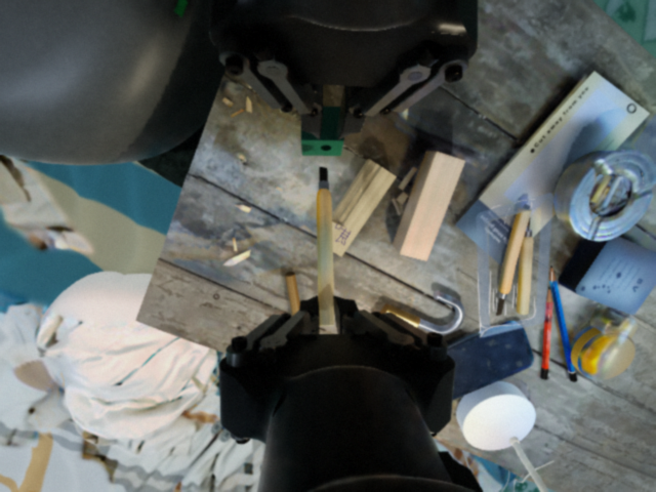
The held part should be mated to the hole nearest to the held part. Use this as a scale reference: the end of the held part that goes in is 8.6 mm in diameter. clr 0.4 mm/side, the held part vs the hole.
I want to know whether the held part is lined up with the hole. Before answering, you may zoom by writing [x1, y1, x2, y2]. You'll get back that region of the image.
[250, 100, 360, 210]
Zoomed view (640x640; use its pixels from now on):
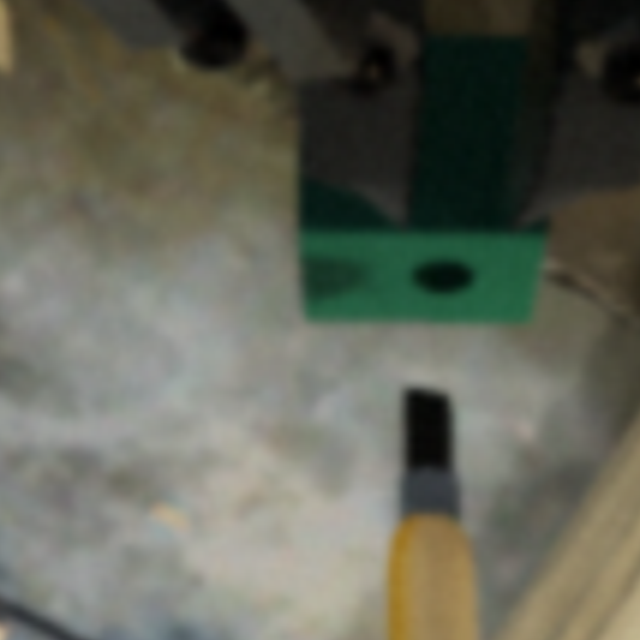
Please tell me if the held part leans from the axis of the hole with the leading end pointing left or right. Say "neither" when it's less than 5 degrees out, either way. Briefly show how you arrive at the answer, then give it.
Leading end at [426, 388]
30 mm back along its center line: [430, 591]
If it were straight, that would be at [429, 591]
The difference has a component of 1.4 px right
At about 7.25 px/mm, that's 1.4 / 7.25 = 0.2 mm
Its tail end leans asin(0.2 / 30) = 0° that way
Answer: neither
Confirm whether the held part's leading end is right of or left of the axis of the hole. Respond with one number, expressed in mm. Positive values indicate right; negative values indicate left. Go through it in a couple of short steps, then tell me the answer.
Leading end at [426, 388], hole at [443, 277]
Gap along the axis ≈ 18.4 mm
Pushed straight in, it lands at [425, 268]
Its miss has a component of 17.7 px left
Scale that way ≈ 6.95 px/mm
Offset = 17.7 / 6.95 = 2.5 mm
Answer: -2.5
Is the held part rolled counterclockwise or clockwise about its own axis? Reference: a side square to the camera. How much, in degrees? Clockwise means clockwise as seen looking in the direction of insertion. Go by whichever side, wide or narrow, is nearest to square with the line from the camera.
Can't tell exactly from this view: probably between 56 degrees clockwise and 10 degrees clockwise. I'd look again from closer, or from another side.
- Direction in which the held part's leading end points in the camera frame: [-0.02, -0.98, 0.19]
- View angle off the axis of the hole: 61 degrees
